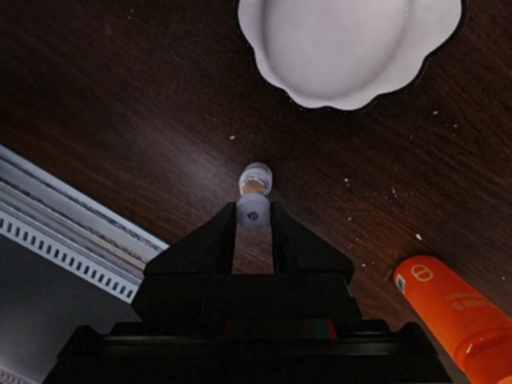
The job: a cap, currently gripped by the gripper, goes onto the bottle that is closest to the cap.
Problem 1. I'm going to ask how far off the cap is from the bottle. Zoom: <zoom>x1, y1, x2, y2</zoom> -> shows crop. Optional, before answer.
<zoom>190, 150, 290, 250</zoom>
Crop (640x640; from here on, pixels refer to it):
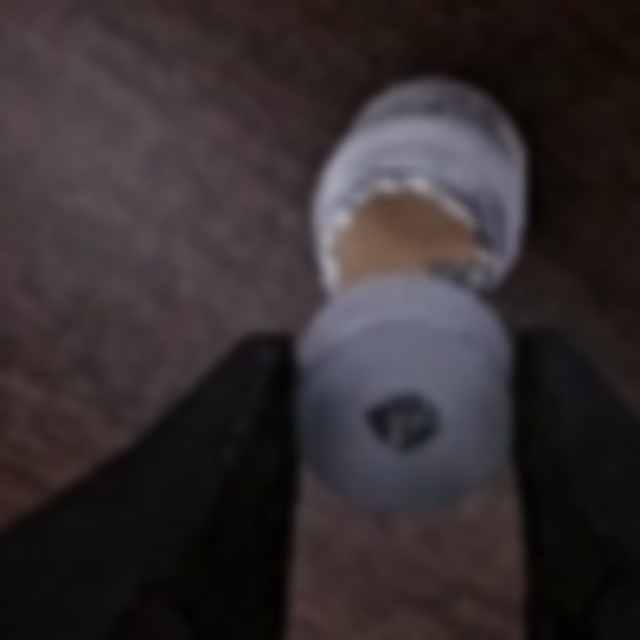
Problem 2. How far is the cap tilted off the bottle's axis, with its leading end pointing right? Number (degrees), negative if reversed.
-7
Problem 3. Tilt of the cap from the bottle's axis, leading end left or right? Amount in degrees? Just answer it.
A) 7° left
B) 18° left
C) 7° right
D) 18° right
A
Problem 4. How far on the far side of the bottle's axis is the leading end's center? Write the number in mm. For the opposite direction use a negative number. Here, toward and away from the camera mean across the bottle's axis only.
+9.1
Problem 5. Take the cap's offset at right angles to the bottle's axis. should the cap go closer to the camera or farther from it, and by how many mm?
closer to the camera, 9.1 mm
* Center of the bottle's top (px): (403, 260)
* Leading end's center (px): (405, 371)
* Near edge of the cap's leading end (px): (434, 276)
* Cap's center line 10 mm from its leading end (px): (404, 413)
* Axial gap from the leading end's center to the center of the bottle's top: 12.0 mm
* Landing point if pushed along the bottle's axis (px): (415, 333)
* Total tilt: 7°
